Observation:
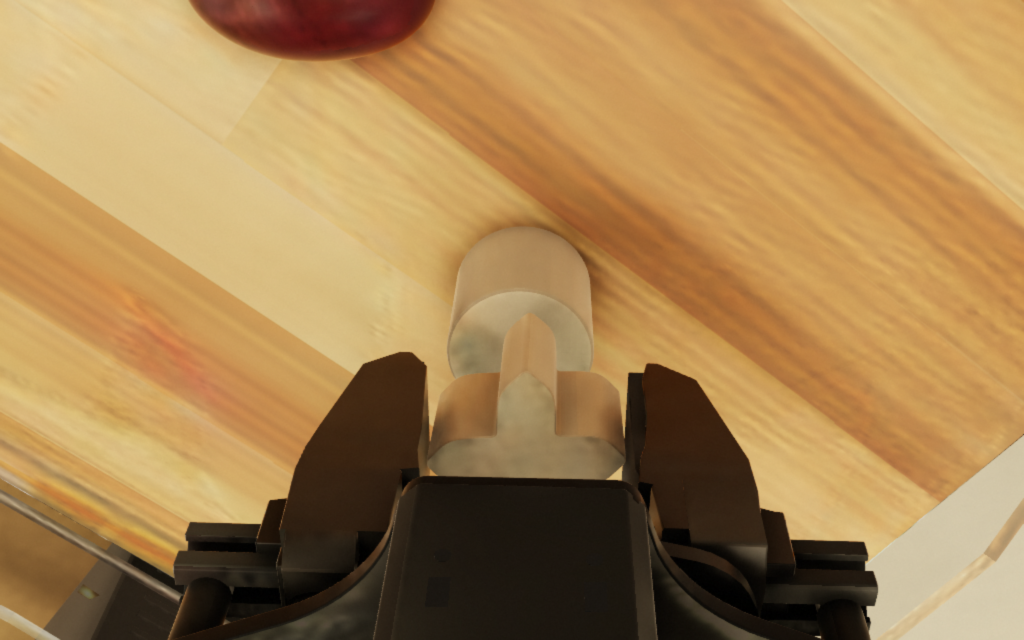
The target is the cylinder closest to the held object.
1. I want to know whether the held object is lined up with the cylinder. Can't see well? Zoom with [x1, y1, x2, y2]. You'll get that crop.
[360, 180, 710, 530]
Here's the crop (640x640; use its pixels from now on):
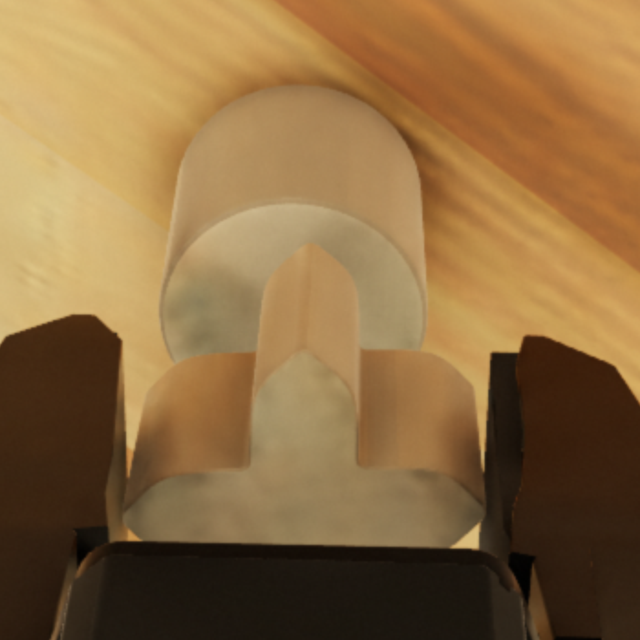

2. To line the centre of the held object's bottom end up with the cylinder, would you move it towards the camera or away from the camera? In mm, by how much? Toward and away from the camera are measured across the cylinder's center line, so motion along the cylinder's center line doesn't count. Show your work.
Leading end at (309, 393), cylinder at (292, 319)
Gap along the axis ≈ 13.6 mm
Pushed straight on, it lands at (311, 325)
Its miss has a component of 4.6 px away from the camera
Scale that way ≈ 8.06 px/mm
Offset = 4.6 / 8.06 = 0.6 mm
Final answer: 0.6 mm towards

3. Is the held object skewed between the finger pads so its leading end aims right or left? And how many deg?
0 degrees

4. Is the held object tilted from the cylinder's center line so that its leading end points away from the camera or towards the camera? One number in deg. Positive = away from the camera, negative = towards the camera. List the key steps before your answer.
If it were straight, the held object would be seen about 32° from end-on
It's seen about 27° from end-on
Its rear end leans 32 - 27 = 5° towards the camera, so its leading end points away from the camera
Final answer: 5

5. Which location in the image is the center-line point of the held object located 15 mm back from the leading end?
(305, 465)

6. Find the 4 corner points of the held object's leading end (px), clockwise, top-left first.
(138, 396), (310, 235), (481, 389), (307, 541)

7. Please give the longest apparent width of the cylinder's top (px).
270

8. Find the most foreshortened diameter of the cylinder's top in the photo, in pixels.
232

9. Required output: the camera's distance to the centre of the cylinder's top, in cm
23.3 cm

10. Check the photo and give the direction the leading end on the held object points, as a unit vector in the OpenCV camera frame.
[0.04, -0.40, 0.92]
